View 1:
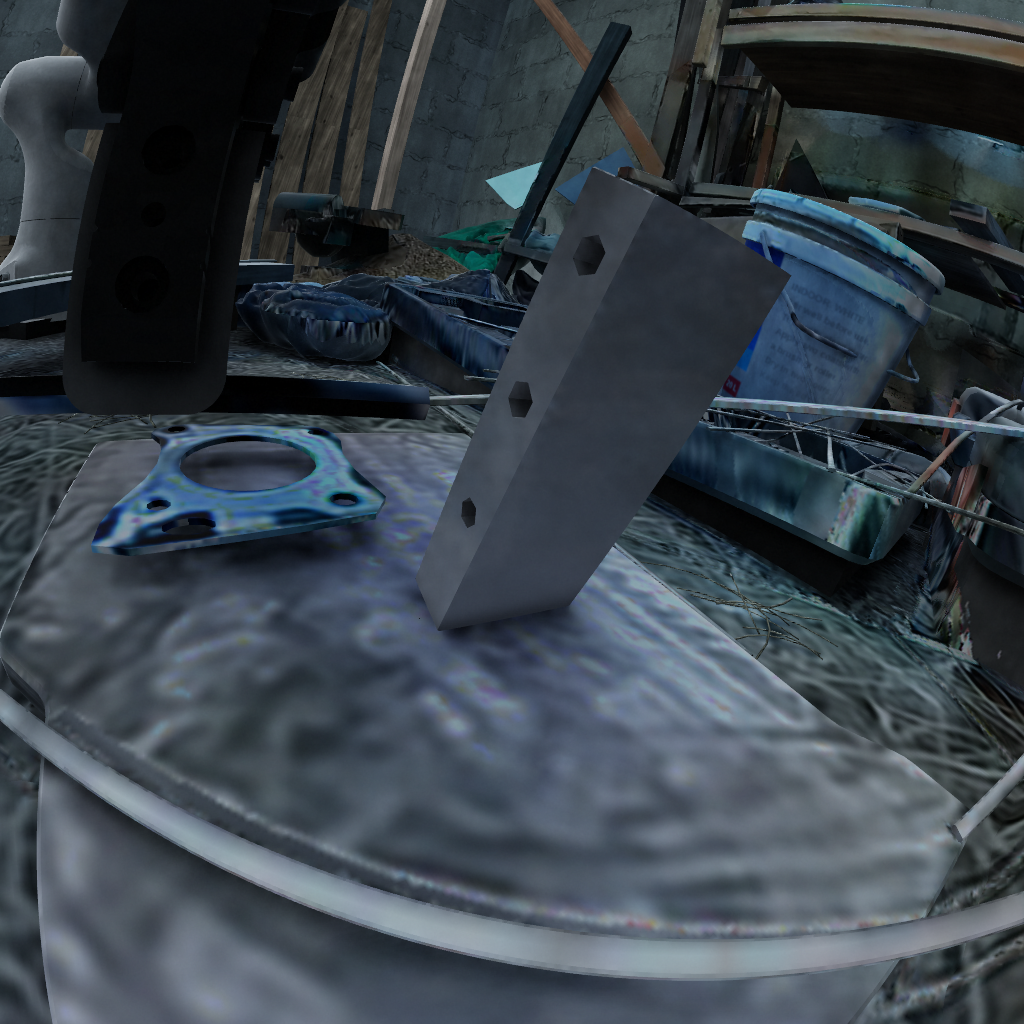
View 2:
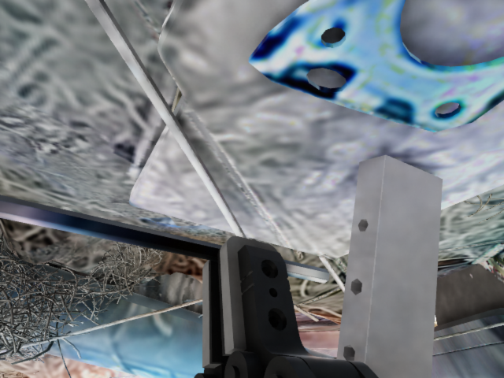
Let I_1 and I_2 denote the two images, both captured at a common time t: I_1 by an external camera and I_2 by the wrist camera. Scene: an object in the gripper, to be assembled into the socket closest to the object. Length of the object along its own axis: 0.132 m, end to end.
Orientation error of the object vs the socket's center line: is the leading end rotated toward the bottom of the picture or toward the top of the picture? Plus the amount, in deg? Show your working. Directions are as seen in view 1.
Leading end at (423, 403)
50 mm back along its center line: (97, 393)
If it were straight, that would be at (93, 401)
The difference has a component of 8.5 px toward the top of the picture
At about 7.38 px/mm, that's 8.5 / 7.38 = 1.2 mm
Its rear end leans asin(1.2 / 50) = 1° that way, so its leading end points toward the bottom of the picture
=> 1° down
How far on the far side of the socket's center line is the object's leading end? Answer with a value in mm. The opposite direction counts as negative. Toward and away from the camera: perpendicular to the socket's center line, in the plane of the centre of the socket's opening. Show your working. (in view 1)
View 1: leading end at (423, 403), socket at (520, 400)
View 2: leading end at (325, 276), socket at (356, 286)
Let g be the gap along the axis, d the offset away from view 1's camera, and s the offset downward in view 1
s ≈ 1.6 mm
In view 1 it looks 15.2 mm out along the axis: 0.82 g + 0.57 d - 0.01 s = 15.2
In view 2 it looks 13.1 mm out along the axis: 0.72 g - 0.58 d + 0.38 s = 13.1
Solving: g = 18.0 mm, d = 0.8 mm
=> 0.8
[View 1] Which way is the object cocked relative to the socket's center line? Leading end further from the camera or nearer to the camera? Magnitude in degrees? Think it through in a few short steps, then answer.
Leading end at (423, 403)
50 mm back along its center line: (97, 393)
If it were straight, that would be at (93, 401)
The difference has a component of 3.2 px further from the camera
At about 1.28 px/mm, that's 3.2 / 1.28 = 2.5 mm
Its rear end leans asin(2.5 / 50) = 3° that way, so its leading end points nearer to the camera
=> 3° nearer
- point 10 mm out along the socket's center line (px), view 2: (339, 283)
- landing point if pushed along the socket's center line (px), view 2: (356, 282)
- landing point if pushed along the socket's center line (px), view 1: (516, 408)
